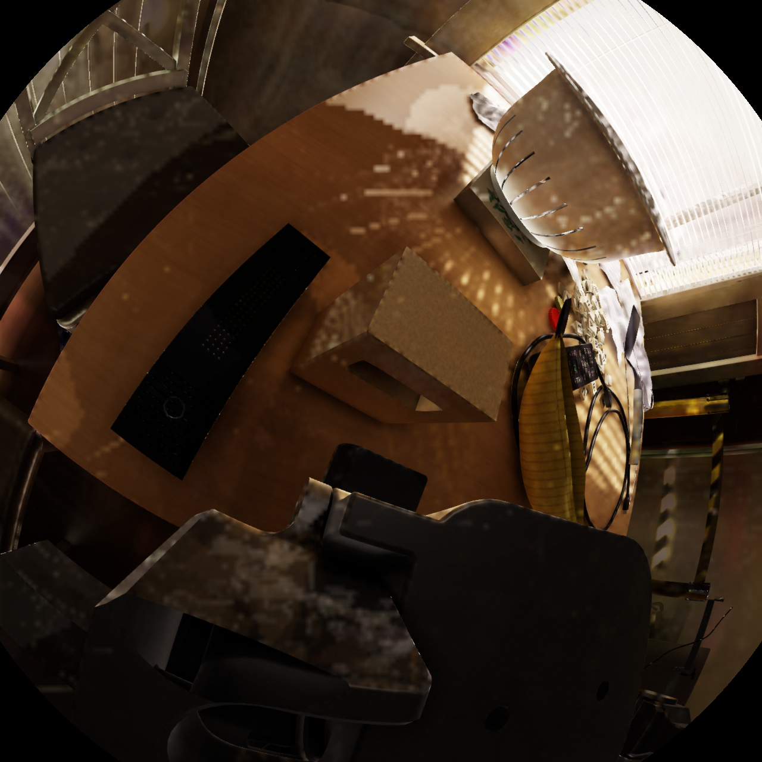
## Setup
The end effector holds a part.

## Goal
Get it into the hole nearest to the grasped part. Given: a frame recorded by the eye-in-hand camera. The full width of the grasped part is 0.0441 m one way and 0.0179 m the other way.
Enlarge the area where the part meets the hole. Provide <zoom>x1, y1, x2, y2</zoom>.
<zoom>300, 330, 540, 570</zoom>
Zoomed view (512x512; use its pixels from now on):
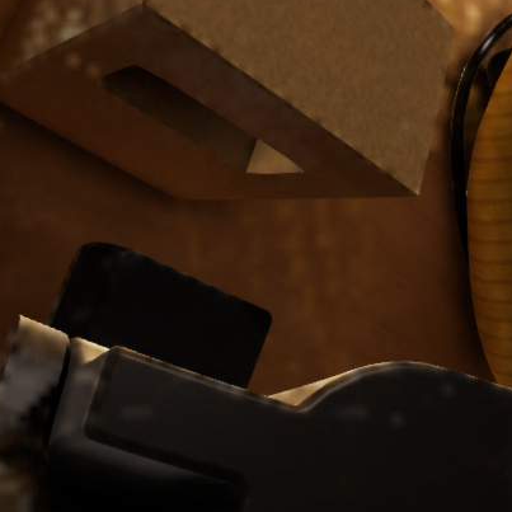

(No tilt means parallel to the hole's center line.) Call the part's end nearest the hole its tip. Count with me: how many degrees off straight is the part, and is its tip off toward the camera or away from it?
3 degrees, toward the camera.

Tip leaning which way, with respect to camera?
Toward the camera.

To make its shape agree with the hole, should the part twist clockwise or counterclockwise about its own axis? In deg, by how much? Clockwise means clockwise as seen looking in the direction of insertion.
7° counterclockwise

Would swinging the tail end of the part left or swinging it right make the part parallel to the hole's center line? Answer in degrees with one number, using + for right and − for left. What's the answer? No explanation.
1
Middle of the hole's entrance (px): [200, 126]
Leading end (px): [182, 276]
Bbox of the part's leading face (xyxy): [89, 236, 272, 311]
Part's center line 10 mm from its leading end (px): [164, 321]
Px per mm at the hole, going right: 4.6
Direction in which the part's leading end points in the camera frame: [0.36, -0.89, 0.29]
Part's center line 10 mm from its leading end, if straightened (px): [165, 321]
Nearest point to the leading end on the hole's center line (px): [148, 263]
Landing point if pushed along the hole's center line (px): [233, 137]
